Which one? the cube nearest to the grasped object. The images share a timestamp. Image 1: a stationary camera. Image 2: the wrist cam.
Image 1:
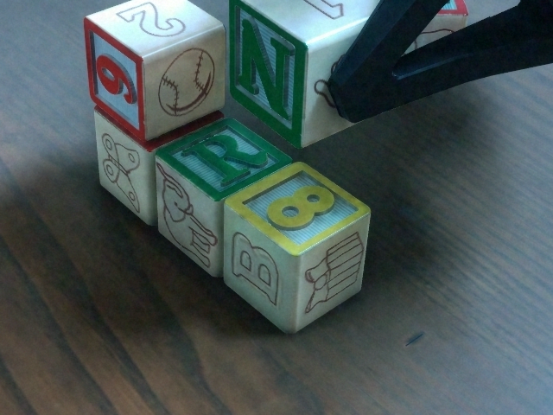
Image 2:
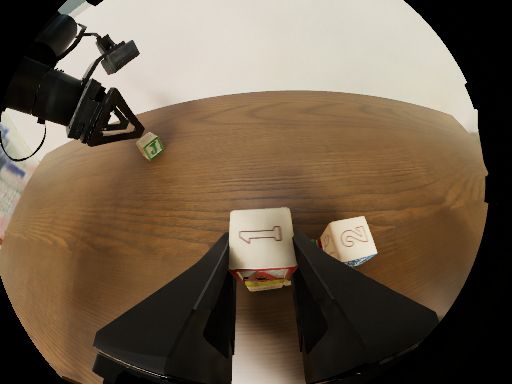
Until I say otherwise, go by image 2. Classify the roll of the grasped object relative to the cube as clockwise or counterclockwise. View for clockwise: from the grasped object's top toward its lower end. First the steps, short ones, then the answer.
Across its lower end, its midline runs from (237, 257) to (287, 254)
Matched to the cube, that would run from (237, 259) to (287, 253)
So it's rolled about 4° clockwise
Answer: clockwise
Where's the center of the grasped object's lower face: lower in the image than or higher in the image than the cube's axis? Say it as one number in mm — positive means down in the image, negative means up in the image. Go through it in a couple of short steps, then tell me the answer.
Lower end at (262, 256), cube at (263, 266)
Gap along the axis ≈ 32.8 mm
Pushed straight on, it lands at (263, 268)
Its miss has a component of 2.1 px down in the image
Scale that way ≈ 1.26 px/mm
Offset = 2.1 / 1.26 = 1.7 mm
Answer: 1.7
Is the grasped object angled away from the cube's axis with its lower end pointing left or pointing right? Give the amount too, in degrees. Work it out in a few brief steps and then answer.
Lower end at (262, 256)
30 mm back along its center line: (261, 236)
If it were straight, that would be at (261, 237)
The difference has a component of 0.1 px right
At about 2.25 px/mm, that's 0.1 / 2.25 = 0.0 mm
Its top leans asin(0.0 / 30) = 0° that way
Answer: 0 degrees
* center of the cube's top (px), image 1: (297, 205)
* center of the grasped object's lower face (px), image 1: (310, 104)
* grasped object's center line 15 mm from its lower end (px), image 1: (313, 53)
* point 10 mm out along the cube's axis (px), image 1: (299, 176)
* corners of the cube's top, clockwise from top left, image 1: (219, 200), (300, 158), (376, 210), (294, 258)
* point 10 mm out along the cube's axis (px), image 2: (263, 263)
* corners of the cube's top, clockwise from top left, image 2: (242, 250), (280, 245), (286, 282), (245, 288)
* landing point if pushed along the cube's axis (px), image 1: (303, 203)
